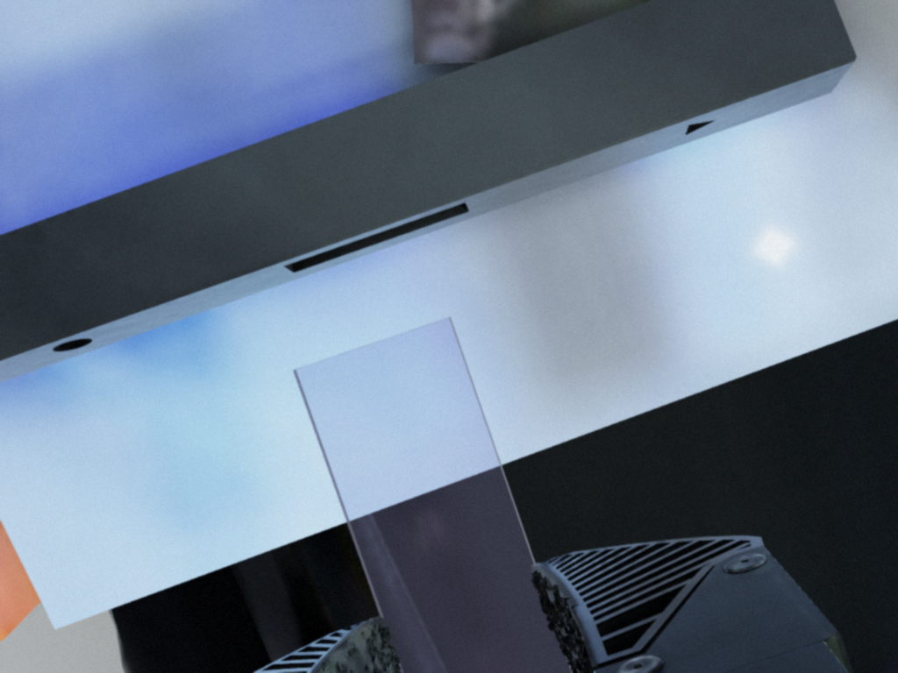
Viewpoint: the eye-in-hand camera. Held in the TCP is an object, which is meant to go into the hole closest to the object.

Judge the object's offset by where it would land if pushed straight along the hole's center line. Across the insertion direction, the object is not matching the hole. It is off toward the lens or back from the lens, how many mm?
Toward the lens, 7.2 mm.
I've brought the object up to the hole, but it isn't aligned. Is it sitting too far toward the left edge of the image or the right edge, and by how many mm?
The left edge, 6.5 mm
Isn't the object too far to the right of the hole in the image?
No
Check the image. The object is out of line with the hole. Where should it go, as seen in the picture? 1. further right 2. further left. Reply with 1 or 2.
1
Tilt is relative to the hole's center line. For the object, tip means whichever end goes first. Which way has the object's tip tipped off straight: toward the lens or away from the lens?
Toward the lens, by 11°.
